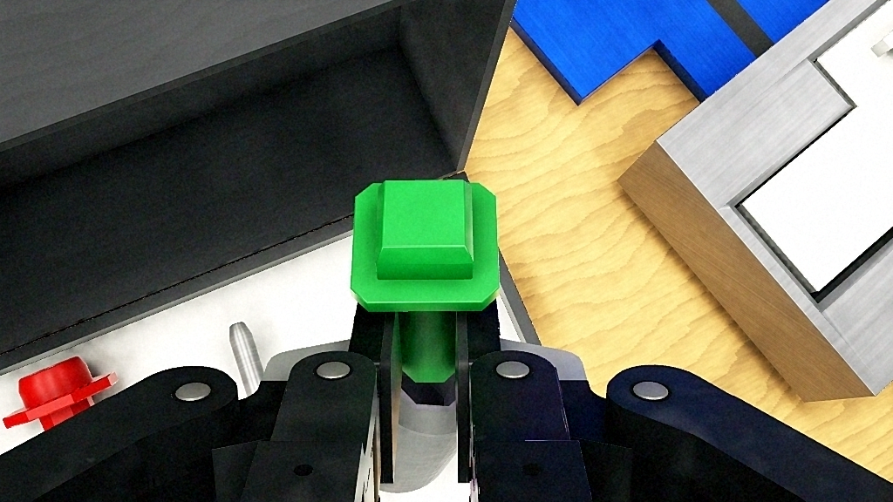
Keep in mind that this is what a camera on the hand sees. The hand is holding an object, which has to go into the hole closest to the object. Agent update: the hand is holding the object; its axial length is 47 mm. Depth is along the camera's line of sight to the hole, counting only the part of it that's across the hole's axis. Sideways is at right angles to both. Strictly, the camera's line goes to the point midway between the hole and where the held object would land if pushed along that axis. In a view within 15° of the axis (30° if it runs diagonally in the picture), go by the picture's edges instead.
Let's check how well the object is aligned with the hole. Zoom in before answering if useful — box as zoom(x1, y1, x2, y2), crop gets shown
zoom(300, 190, 600, 490)
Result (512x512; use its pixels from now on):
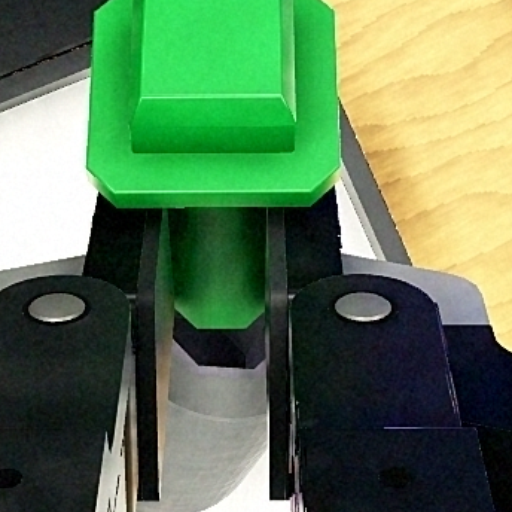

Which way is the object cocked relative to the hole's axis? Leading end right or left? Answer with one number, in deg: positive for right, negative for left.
13

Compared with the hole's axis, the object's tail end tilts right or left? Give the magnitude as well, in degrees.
left, 13 degrees
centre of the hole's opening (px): (226, 303)
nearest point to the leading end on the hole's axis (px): (248, 262)
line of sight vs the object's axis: 27 degrees
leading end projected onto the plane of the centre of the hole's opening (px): (200, 317)
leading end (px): (221, 277)
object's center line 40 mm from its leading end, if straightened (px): (303, 120)

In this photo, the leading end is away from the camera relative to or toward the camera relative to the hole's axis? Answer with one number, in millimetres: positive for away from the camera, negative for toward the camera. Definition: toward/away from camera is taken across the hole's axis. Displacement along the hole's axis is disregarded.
-3.3
